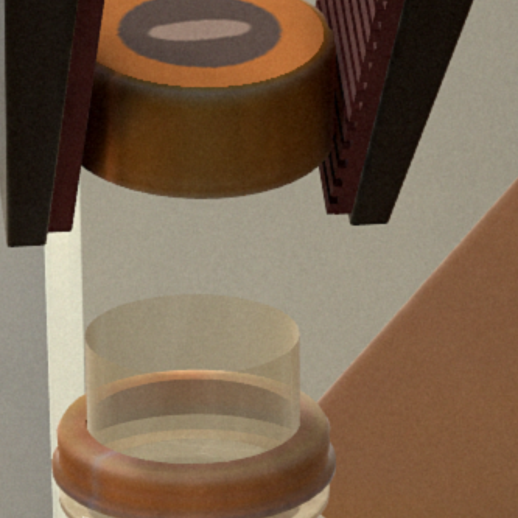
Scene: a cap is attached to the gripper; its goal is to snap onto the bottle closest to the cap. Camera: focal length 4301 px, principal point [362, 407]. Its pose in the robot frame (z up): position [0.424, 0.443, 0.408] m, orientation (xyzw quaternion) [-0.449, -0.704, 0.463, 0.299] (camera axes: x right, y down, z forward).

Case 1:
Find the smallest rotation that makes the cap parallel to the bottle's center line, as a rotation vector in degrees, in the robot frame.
[5, -7, 0]
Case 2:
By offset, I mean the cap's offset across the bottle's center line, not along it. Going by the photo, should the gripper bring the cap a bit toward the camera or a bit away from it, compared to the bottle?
A bit away from the camera, 1.7 mm.
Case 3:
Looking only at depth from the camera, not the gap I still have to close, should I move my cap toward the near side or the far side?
Toward the far side.
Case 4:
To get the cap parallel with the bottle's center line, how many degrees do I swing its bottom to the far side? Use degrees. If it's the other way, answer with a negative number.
-8
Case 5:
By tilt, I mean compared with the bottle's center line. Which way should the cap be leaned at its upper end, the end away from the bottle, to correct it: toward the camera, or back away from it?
Back away from it
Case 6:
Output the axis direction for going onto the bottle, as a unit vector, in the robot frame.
[0.00, 0.00, -1.00]
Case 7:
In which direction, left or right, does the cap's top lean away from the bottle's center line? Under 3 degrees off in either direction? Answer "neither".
neither
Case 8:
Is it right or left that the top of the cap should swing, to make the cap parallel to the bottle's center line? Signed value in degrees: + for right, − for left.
-2
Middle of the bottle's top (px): [193, 420]
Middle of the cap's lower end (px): [197, 133]
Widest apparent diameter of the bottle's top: 272 px
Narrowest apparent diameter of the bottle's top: 107 px
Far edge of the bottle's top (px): [193, 367]
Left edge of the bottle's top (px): [56, 421]
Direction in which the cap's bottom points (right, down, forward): [-0.04, 0.85, 0.52]
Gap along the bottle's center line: 37.7 mm
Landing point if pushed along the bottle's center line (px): [200, 425]
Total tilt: 9 degrees
